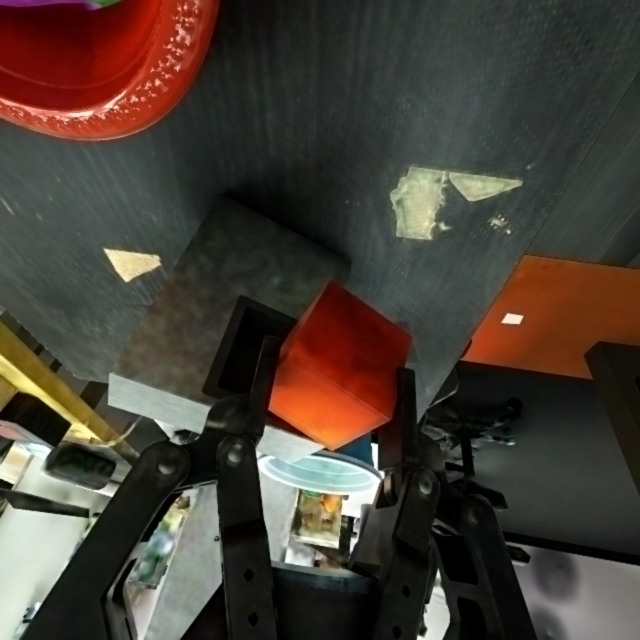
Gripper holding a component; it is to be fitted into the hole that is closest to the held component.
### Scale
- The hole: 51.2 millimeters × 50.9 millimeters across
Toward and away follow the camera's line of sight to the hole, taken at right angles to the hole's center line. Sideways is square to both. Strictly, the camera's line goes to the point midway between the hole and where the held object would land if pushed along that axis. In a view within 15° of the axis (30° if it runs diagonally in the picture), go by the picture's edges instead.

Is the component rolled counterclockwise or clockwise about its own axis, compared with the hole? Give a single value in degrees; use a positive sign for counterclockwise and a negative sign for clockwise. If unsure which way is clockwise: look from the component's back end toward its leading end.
-14

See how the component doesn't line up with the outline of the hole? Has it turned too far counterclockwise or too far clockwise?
clockwise

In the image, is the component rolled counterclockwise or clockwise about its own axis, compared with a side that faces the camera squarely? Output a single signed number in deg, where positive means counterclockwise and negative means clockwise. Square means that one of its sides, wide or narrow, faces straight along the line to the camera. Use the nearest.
20

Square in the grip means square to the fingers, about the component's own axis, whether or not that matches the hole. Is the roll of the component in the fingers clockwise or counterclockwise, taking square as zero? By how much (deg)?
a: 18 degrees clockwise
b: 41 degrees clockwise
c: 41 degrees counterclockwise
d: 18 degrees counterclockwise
a

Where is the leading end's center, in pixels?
(309, 387)

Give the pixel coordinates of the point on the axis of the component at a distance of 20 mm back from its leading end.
(328, 370)

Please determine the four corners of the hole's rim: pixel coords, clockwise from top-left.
(246, 305), (326, 340), (312, 421), (215, 386)

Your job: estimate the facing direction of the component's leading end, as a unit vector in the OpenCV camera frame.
[-0.46, 0.52, 0.72]

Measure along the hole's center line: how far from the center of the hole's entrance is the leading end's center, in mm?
7 mm

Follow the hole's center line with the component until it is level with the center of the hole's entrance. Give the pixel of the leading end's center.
(303, 391)

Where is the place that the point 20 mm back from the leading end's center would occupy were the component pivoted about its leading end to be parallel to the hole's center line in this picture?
(328, 371)
